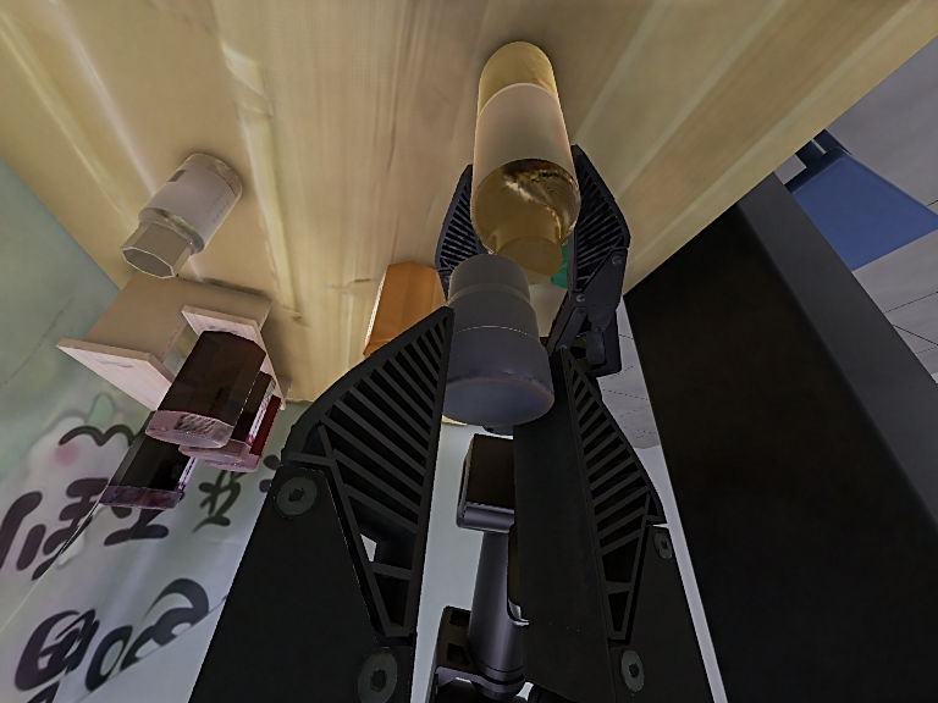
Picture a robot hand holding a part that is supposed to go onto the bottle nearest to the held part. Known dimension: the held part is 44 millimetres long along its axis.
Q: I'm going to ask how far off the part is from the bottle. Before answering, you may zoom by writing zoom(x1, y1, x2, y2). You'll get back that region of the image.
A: zoom(320, 190, 650, 520)
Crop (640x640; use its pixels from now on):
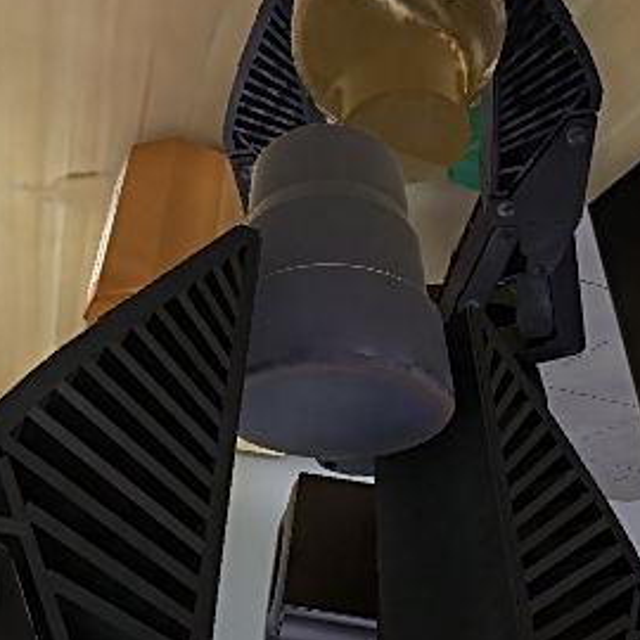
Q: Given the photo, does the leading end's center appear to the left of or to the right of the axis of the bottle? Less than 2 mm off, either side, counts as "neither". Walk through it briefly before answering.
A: Leading end at (327, 183), bottle at (402, 140)
Gap along the axis ≈ 14.6 mm
Pushed straight on, it lands at (328, 124)
Its miss has a component of 73.8 px to the left
Scale that way ≈ 5.33 px/mm
Offset = 73.8 / 5.33 = 13.8 mm
=> Left
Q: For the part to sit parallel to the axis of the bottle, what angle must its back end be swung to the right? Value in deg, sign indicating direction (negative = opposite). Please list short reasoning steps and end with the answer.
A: Leading end at (327, 183)
30 mm back along its center line: (327, 328)
If it were straight, that would be at (323, 333)
The difference has a component of 4.0 px to the right
At about 6.69 px/mm, that's 4.0 / 6.69 = 0.6 mm
Its back end leans asin(0.6 / 30) = 1° that way, so its leading end points to the left
=> -1
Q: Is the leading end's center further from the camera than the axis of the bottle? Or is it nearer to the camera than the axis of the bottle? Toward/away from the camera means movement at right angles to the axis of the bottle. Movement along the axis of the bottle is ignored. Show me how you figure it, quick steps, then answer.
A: Leading end at (327, 183), bottle at (402, 140)
Gap along the axis ≈ 14.6 mm
Pushed straight on, it lands at (328, 124)
Its miss has a component of 20.3 px nearer to the camera
Scale that way ≈ 4.01 px/mm
Offset = 20.3 / 4.01 = 5.1 mm
=> Nearer
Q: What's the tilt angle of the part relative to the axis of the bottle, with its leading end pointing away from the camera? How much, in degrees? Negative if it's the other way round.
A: 3
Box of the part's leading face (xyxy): [252, 121, 402, 233]
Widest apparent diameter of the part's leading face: 151 px
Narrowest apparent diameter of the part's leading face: 112 px
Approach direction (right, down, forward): [0.05, -0.86, 0.51]
